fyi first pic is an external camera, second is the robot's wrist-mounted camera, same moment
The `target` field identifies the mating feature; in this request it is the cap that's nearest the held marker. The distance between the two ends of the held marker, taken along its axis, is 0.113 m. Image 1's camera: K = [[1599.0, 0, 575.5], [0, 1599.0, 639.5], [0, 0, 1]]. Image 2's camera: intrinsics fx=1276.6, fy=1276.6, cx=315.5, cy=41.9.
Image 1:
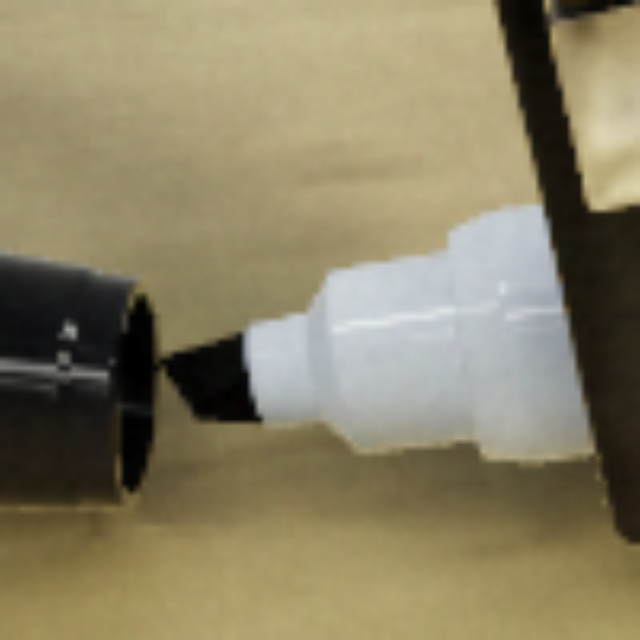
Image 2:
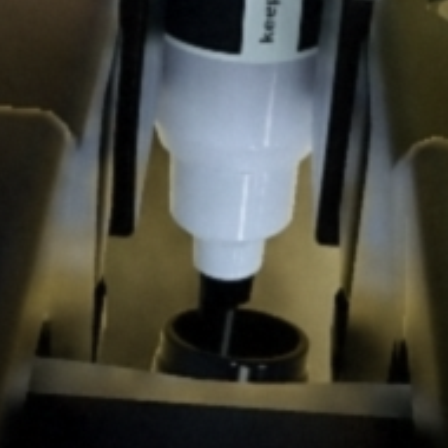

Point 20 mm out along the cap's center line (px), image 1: (442, 423)
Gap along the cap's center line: 1.0 mm
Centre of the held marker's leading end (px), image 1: (160, 381)
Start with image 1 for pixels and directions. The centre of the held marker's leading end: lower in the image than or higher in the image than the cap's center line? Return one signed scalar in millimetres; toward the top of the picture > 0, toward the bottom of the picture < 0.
1.0
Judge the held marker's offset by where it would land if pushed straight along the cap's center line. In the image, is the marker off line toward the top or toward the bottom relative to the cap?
Toward the top
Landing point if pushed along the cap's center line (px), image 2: (213, 328)
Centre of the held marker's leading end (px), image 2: (214, 318)
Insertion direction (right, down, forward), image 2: [-0.14, 0.98, 0.15]
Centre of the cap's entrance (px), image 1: (137, 395)
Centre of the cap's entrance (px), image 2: (237, 332)
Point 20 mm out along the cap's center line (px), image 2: (262, 141)
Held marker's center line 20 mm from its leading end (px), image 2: (226, 143)
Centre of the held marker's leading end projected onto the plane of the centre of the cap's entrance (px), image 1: (145, 380)
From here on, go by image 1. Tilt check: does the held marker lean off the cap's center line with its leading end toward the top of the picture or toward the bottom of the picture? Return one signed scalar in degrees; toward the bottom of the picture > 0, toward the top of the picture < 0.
13
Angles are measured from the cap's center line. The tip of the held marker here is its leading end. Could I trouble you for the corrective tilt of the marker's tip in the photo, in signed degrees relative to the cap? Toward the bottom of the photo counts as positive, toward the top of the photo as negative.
-13°
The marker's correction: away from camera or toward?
Toward the camera.
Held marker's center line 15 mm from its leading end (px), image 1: (381, 349)
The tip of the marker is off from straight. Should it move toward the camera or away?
toward
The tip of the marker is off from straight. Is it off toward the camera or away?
away
